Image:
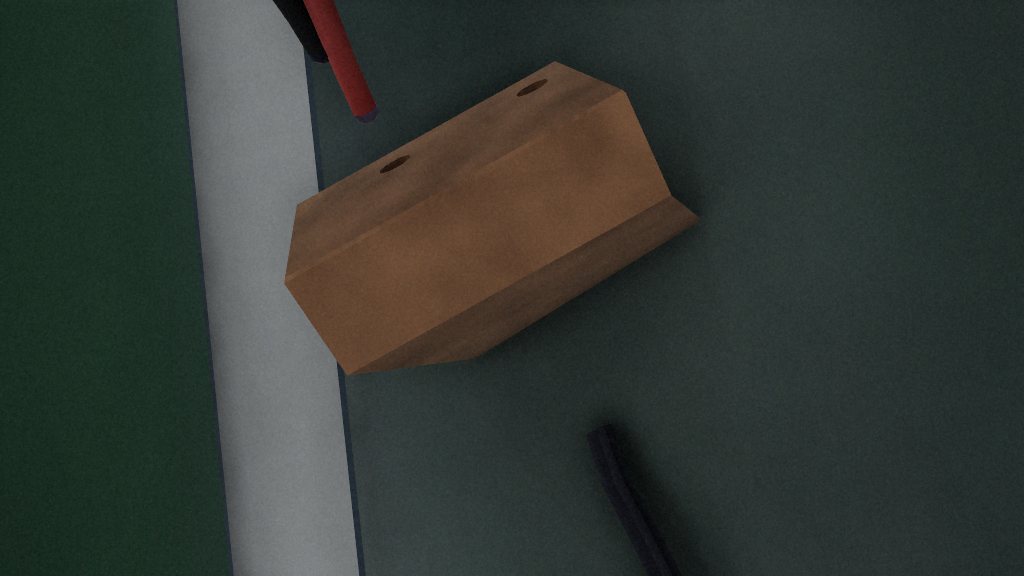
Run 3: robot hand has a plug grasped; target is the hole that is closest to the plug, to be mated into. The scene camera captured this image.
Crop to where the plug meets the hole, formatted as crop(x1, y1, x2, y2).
crop(230, 30, 450, 250)
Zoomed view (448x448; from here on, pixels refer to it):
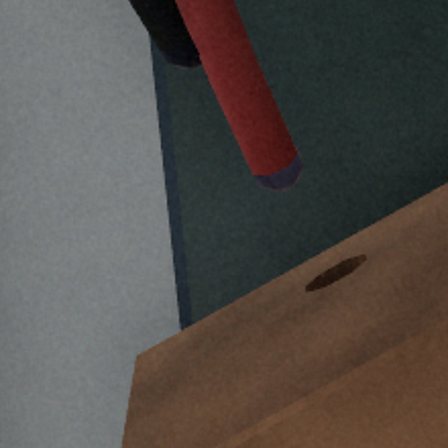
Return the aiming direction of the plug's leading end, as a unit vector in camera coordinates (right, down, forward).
[0.31, 0.68, 0.66]
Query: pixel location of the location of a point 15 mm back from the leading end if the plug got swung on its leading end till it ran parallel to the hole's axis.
(207, 49)
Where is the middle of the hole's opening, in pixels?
(335, 273)
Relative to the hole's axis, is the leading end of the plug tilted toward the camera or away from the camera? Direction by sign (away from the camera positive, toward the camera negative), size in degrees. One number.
19
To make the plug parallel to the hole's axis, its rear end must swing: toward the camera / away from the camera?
away
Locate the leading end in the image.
(286, 185)
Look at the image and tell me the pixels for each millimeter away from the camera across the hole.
2.1
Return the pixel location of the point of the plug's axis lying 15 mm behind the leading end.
(221, 56)
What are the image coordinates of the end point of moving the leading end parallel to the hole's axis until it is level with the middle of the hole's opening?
(337, 272)
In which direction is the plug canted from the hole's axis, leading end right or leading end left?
left
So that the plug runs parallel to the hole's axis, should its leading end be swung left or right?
right
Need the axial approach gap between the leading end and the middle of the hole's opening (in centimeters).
1.02 cm
